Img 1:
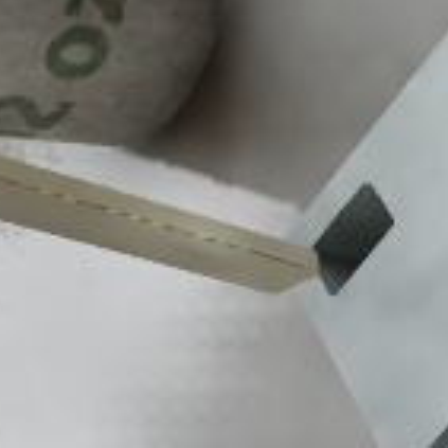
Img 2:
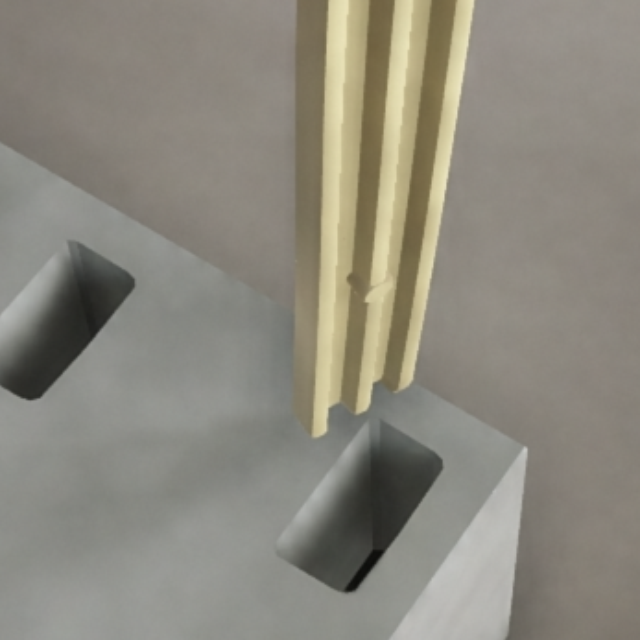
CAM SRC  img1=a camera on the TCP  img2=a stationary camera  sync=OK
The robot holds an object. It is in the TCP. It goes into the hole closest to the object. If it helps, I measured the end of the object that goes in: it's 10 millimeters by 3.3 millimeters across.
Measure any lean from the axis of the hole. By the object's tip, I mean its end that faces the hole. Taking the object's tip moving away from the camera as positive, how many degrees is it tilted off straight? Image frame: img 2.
5°
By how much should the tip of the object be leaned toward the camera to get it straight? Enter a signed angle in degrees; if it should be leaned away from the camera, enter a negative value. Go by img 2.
5°
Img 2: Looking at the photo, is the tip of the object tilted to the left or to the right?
To the left.
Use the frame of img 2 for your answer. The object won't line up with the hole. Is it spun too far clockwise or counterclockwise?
It's spun 24° too far clockwise.
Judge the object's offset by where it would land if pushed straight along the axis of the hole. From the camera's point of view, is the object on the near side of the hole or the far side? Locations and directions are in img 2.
The far side.
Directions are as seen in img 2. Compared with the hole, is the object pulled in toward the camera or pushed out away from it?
Pushed out
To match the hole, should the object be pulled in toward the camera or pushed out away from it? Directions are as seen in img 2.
Pulled in
